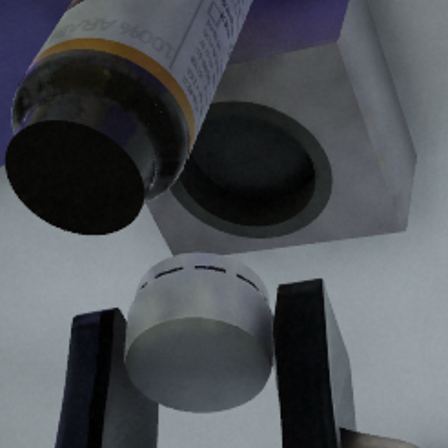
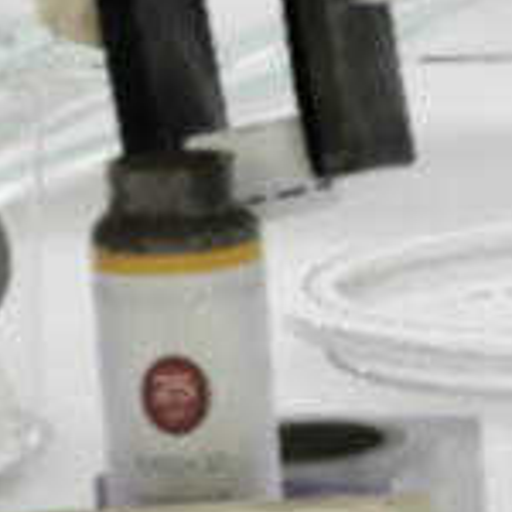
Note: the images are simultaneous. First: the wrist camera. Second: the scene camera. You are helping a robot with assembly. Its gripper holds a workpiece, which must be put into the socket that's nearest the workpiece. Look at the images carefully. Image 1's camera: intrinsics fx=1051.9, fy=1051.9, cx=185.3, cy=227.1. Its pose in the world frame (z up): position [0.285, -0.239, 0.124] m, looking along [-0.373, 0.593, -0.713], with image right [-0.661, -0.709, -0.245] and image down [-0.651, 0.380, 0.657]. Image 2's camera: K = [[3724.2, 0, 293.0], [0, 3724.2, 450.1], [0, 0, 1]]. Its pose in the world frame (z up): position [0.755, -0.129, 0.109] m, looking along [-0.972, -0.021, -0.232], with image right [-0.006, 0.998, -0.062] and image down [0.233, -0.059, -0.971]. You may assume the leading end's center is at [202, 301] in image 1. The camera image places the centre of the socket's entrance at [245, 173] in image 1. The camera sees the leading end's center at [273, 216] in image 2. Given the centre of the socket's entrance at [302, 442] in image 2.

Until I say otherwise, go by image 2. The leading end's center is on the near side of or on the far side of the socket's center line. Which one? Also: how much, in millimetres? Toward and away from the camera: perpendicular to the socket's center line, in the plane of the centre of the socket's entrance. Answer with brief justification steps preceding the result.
Image 2: leading end at [273, 216], socket at [302, 442]
Image 1: leading end at [202, 301], socket at [245, 173]
Let g be the gap along the axis, d the offset away from image 2's camera, and s the offset to the right in image 2
s ≈ -2.1 mm
In image 2 it looks 33.3 mm out along the axis: 0.97 g + 0.23 d = 33.3
In image 1 it looks -0.1 mm across the axis (right is positive): 0.83 d - 0.56 s = -0.1
Solving: g = 34.7 mm, d = -1.5 mm
So: 1.5 mm to the near side

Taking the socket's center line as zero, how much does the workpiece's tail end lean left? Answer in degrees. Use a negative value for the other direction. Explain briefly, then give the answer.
Leading end at [273, 216]
10 mm back along its center line: [259, 149]
If it were straight, that would be at [269, 148]
The difference has a component of 9.8 px left
At about 6.84 px/mm, that's 9.8 / 6.84 = 1.4 mm
Its tail end leans asin(1.4 / 10) = 8° that way, so its leading end points right
So: 8

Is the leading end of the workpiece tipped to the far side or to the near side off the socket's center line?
near side
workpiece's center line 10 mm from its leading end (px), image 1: [199, 350]
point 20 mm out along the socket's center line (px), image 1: [220, 248]
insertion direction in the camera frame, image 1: [0.24, -0.66, 0.71]
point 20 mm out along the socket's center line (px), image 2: [293, 310]
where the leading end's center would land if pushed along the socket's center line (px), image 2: [288, 445]
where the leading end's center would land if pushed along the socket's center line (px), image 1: [248, 162]
